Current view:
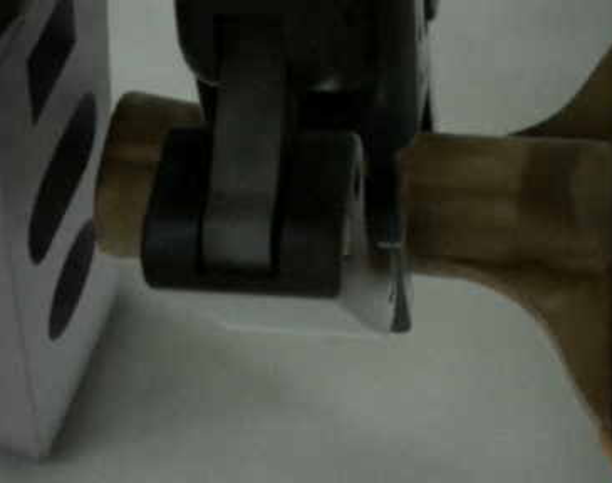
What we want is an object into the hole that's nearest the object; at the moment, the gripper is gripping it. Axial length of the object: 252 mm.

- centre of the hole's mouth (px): (63, 178)
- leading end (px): (114, 174)
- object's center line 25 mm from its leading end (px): (236, 185)
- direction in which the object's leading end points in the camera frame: [-0.98, -0.10, 0.15]
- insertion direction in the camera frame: [-0.95, -0.30, 0.08]
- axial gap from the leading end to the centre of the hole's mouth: 8.9 mm
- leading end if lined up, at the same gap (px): (105, 191)
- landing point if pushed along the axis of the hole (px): (72, 161)
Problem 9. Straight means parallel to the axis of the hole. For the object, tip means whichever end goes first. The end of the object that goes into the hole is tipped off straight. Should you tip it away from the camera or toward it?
toward
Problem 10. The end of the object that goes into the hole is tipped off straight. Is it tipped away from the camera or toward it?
away
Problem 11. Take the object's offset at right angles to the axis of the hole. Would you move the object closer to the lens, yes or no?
Yes
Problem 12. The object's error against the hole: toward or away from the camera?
Away
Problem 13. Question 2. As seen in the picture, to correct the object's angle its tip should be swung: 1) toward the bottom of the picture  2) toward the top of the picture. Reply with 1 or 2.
2
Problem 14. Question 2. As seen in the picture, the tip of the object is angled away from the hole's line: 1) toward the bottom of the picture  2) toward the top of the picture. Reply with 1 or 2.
1
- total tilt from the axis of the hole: 13°
